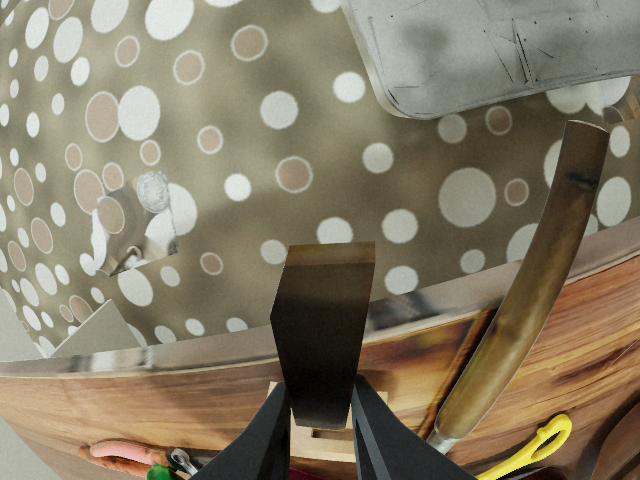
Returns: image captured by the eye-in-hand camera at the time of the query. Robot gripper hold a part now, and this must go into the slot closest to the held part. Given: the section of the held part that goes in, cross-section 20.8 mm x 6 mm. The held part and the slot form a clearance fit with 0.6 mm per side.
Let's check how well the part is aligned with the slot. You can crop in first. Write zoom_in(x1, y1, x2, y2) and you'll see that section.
zoom_in(240, 310, 400, 470)
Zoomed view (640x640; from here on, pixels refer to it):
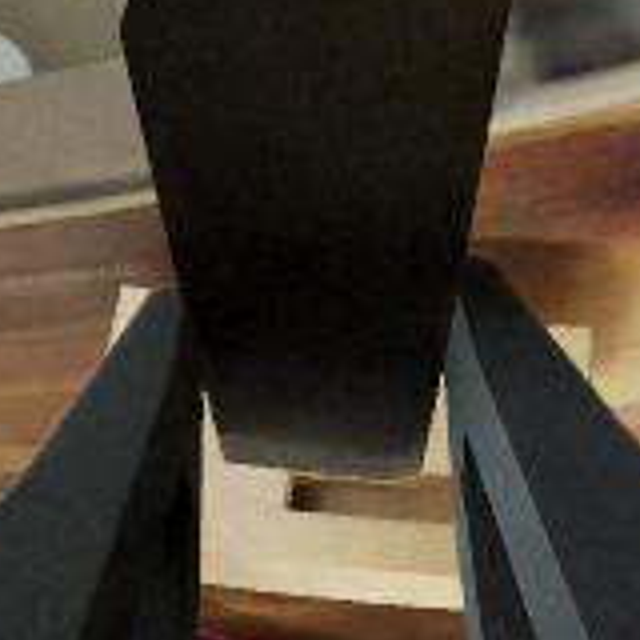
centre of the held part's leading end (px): (324, 449)
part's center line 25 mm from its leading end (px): (323, 364)
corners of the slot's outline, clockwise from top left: (289, 460), (456, 475), (451, 525), (281, 509)
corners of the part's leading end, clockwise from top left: (231, 414), (423, 432), (419, 483), (224, 464)
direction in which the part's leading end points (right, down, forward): [0.01, 0.77, 0.64]
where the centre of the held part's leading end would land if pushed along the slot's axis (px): (331, 531)
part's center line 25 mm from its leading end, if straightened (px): (317, 362)
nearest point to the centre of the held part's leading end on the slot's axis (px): (370, 403)

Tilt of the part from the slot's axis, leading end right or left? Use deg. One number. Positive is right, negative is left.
-1

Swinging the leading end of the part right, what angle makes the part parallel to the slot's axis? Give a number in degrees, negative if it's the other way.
1

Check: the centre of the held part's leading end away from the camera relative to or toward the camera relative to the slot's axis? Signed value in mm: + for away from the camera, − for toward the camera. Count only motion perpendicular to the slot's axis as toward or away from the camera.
-5.2

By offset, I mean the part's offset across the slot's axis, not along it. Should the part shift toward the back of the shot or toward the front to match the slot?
Toward the back
